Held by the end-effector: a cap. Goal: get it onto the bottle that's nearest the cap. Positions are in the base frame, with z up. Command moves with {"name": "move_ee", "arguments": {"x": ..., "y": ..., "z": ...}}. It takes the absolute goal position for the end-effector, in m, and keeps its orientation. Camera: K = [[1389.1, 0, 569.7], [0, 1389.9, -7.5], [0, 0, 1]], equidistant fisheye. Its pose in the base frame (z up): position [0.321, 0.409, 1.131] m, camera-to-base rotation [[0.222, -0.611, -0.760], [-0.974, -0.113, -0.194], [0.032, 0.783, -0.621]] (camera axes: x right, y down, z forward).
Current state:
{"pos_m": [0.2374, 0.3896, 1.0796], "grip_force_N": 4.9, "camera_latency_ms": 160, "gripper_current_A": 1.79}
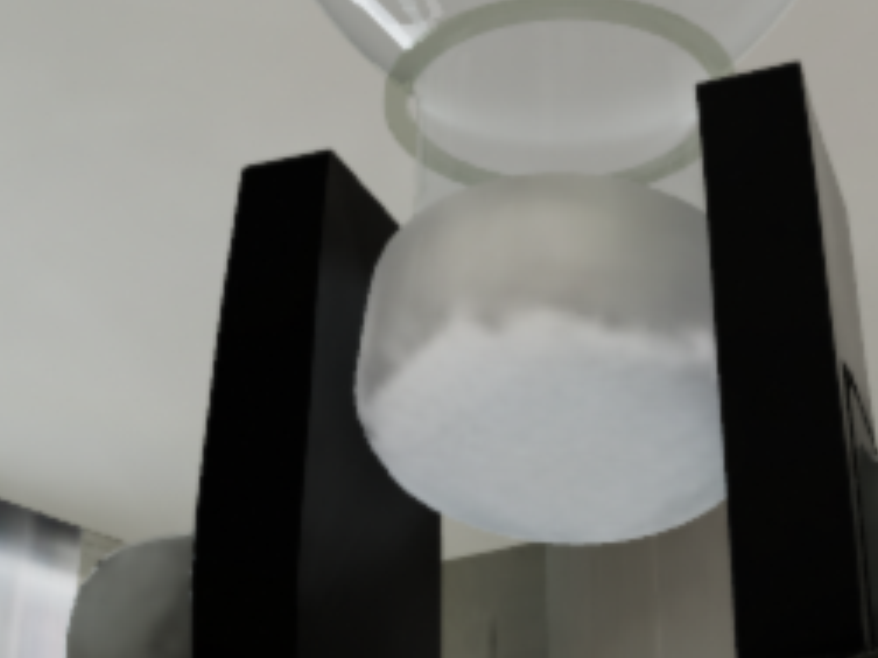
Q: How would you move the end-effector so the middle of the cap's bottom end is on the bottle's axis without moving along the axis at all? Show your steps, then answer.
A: Now at [0.2374, 0.3896, 1.0796]
Move by [0.0001, 0.0001, 0.0000]
x: 0.2374 + 0.0001 = 0.2375
y: 0.3896 + 0.0001 = 0.3897
z: 1.0796 + 0.0000 = 1.0796
=> {"name": "move_ee", "arguments": {"x": 0.2375, "y": 0.3897, "z": 1.0796}}
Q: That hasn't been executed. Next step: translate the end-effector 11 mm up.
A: {"name": "move_ee", "arguments": {"x": 0.2374, "y": 0.3896, "z": 1.0906}}
